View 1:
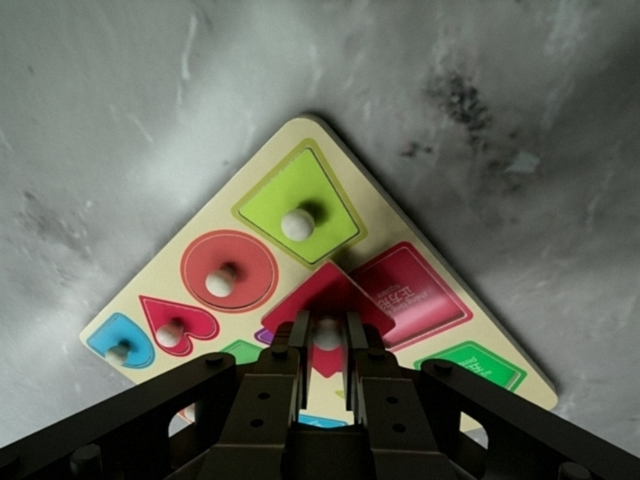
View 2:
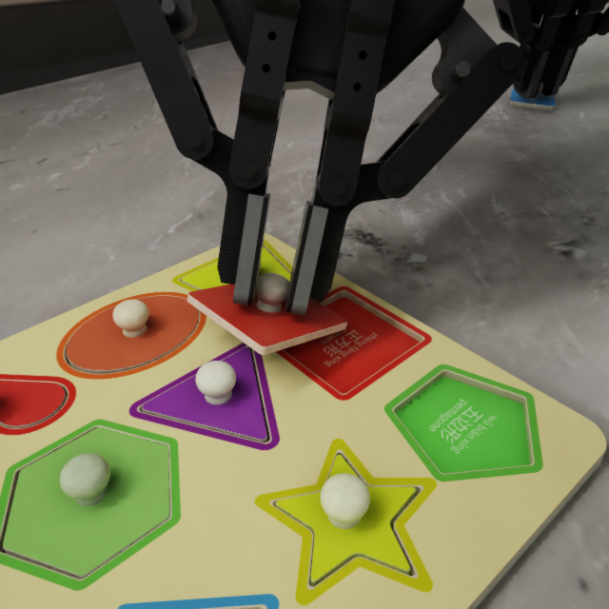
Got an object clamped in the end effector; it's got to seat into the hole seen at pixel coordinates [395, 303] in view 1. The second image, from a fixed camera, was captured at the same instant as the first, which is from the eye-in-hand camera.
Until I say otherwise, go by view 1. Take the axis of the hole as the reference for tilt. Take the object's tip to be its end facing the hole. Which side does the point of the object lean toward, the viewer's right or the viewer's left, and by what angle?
The viewer's left, 10.4°
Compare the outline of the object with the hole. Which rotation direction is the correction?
Clockwise
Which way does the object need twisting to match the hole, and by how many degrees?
Clockwise, 2.1°
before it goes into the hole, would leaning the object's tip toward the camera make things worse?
no
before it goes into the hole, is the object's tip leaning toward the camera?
no
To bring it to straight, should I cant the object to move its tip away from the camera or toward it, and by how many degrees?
Tip toward the camera, 13.2°
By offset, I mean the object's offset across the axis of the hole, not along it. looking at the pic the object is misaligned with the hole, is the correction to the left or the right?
to the right
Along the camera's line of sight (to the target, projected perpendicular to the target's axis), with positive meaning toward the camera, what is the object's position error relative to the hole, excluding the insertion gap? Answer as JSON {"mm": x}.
{"mm": -6}
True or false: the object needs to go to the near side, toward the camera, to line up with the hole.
True
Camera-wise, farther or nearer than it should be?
Farther
